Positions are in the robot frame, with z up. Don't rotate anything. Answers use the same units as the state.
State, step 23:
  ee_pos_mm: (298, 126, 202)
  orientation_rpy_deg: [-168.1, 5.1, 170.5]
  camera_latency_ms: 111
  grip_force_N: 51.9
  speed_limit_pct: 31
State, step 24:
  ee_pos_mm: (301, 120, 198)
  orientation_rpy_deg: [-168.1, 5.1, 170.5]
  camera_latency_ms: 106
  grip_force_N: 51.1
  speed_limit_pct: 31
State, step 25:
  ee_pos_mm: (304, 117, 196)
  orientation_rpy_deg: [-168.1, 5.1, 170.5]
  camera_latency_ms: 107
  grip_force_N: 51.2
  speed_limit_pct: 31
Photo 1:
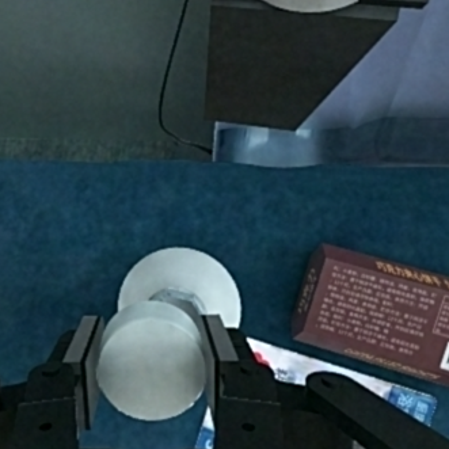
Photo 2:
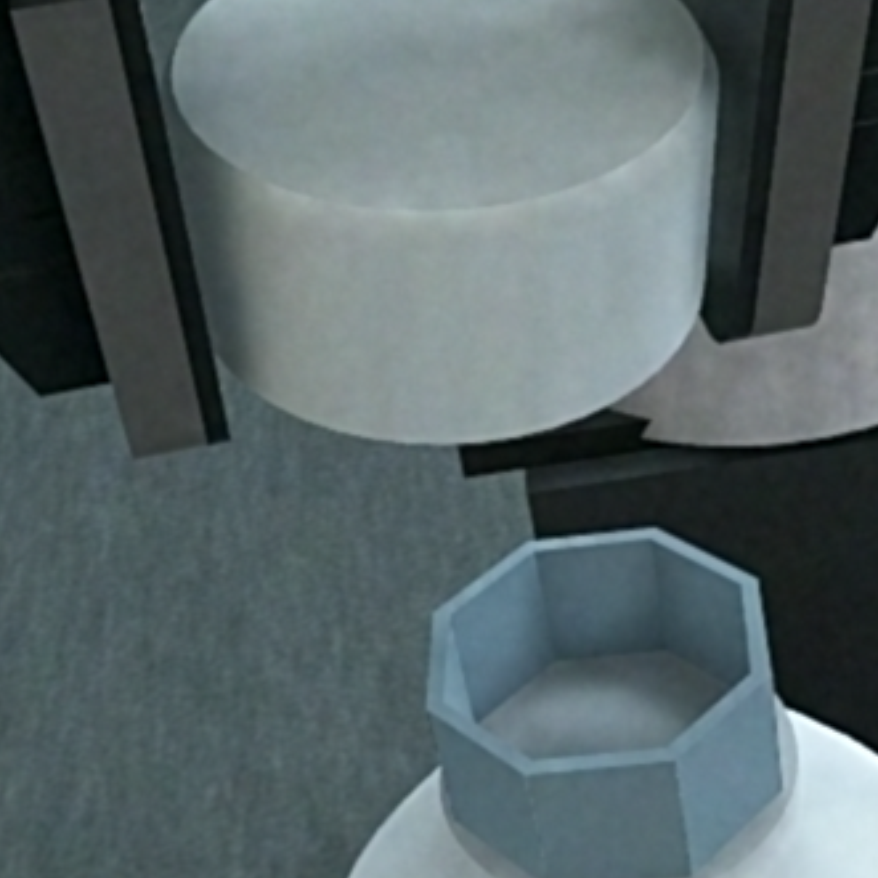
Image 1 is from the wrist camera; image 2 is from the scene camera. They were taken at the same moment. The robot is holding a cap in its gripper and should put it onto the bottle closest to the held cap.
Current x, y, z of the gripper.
(304, 117, 196)
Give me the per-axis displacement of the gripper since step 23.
(6, -9, -6)
